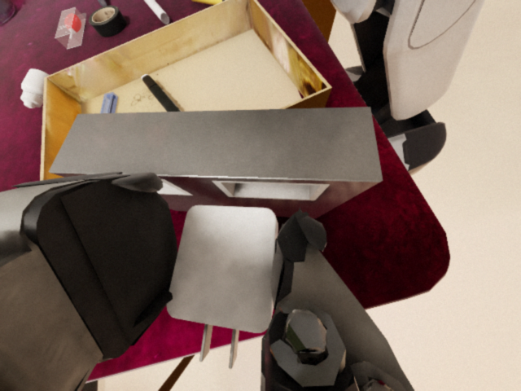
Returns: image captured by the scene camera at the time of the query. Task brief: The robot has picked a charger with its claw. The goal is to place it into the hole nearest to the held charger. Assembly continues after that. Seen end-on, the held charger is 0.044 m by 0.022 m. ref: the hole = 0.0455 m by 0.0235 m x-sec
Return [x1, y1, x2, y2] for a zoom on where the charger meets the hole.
[110, 101, 400, 391]
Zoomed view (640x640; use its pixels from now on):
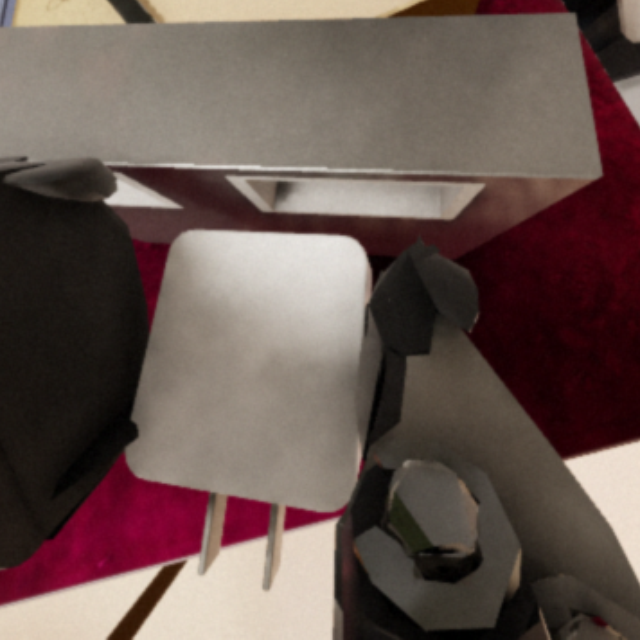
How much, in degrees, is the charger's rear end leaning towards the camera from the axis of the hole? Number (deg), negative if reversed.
1
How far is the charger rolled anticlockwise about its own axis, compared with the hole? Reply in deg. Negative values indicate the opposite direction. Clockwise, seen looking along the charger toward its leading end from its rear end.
3
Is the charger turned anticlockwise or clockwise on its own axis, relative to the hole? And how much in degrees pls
Anticlockwise, 3 degrees
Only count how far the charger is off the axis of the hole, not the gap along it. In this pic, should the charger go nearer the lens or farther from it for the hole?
Nearer
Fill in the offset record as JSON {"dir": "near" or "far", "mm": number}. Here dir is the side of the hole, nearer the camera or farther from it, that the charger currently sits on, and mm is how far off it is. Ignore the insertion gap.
{"dir": "far", "mm": 6}
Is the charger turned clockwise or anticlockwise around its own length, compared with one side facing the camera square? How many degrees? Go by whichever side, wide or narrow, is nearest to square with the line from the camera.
Anticlockwise, 19 degrees
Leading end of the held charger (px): [280, 242]
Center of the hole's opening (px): [352, 200]
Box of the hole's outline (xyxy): [243, 179, 464, 217]
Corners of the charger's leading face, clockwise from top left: [179, 228], [359, 235], [365, 254], [224, 247]
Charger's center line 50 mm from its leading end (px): [249, 487]
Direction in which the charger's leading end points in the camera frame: [0.08, -0.95, 0.30]
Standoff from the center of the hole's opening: 11 mm
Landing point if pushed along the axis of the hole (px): [285, 201]
